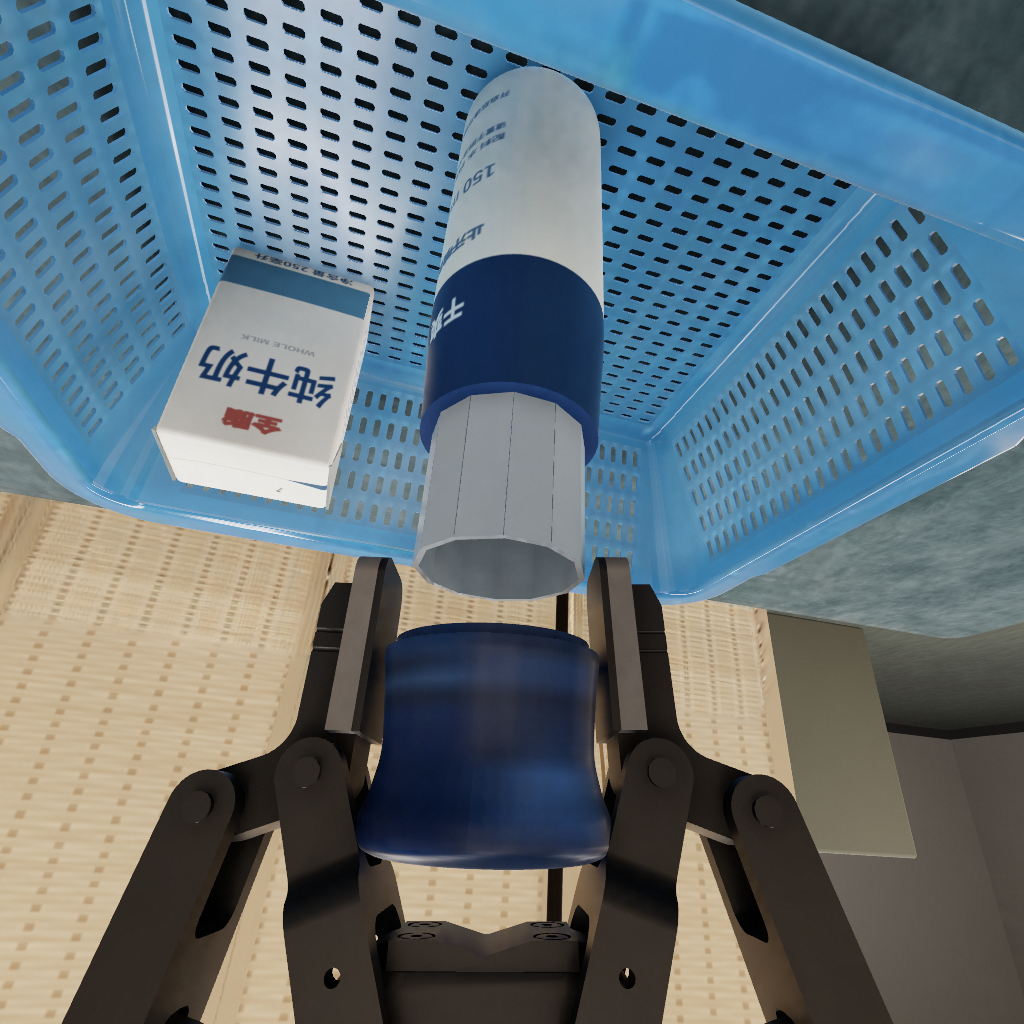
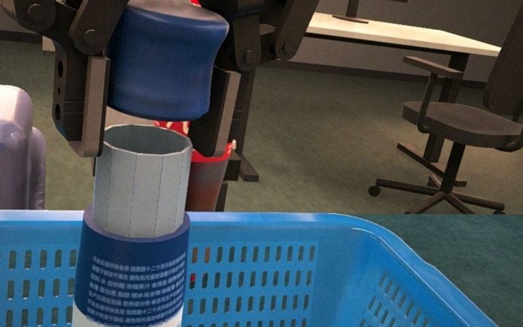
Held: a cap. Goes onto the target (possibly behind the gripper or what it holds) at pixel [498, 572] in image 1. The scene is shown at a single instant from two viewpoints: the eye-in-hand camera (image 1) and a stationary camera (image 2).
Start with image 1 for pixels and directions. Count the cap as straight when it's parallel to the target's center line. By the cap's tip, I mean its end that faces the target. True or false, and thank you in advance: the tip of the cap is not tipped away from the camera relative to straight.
True
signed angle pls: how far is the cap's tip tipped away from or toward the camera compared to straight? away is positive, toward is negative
-3°
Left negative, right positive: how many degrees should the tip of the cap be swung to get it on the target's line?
2°
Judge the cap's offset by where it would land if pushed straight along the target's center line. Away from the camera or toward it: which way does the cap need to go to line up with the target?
toward
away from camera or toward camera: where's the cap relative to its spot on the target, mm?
away from camera, 3 mm
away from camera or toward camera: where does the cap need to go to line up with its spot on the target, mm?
toward camera, 3 mm
